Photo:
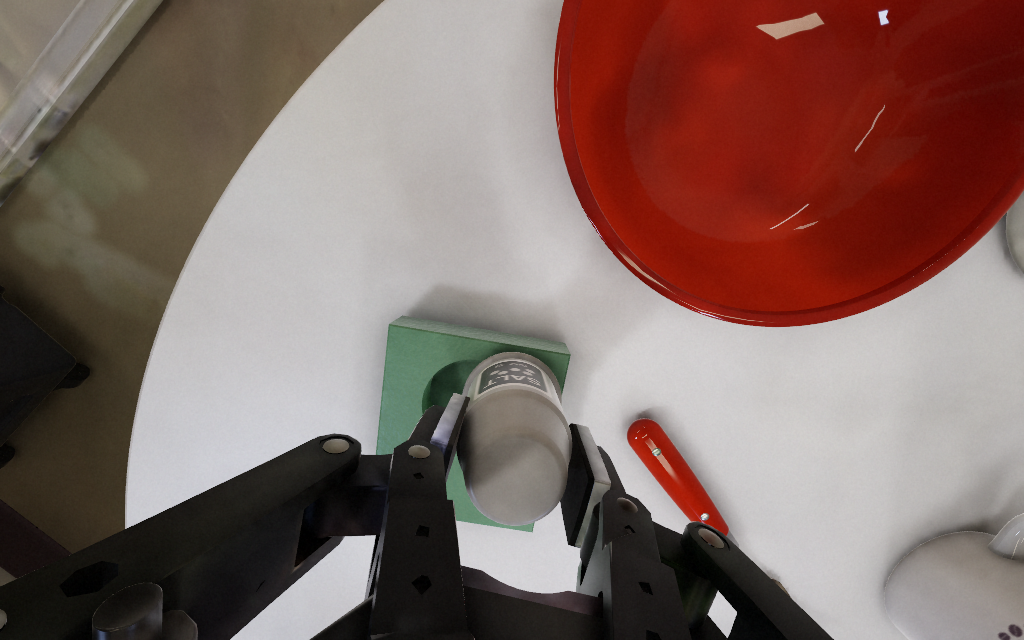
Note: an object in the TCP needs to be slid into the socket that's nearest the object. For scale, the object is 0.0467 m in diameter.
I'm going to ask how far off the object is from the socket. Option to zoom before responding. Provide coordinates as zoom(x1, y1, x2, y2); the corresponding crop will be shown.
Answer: zoom(370, 250, 750, 630)
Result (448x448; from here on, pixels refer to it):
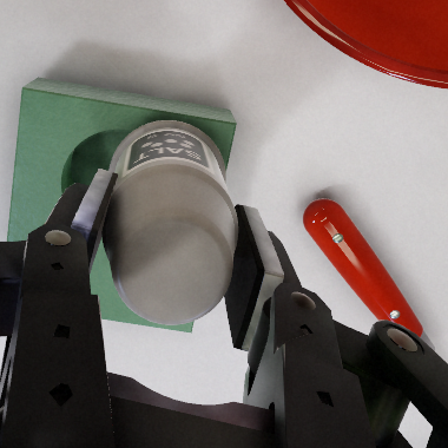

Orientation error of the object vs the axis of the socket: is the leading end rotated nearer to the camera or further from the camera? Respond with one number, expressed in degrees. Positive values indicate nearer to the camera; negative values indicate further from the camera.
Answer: -7

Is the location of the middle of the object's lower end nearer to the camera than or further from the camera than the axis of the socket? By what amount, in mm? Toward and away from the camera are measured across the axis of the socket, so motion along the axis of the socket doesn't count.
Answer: nearer, 9.3 mm

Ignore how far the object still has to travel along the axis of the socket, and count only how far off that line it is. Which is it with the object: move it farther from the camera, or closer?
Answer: Move it farther from the camera, 9.3 mm.
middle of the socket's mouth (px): (120, 186)
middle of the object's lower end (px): (167, 176)
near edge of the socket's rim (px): (128, 129)
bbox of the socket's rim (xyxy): [61, 129, 180, 239]
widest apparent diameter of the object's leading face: 115 px
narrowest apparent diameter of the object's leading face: 112 px
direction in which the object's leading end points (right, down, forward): [-0.02, -0.08, 1.00]
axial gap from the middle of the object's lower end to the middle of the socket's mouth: 4.4 mm
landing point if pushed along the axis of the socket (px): (167, 172)
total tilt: 7°
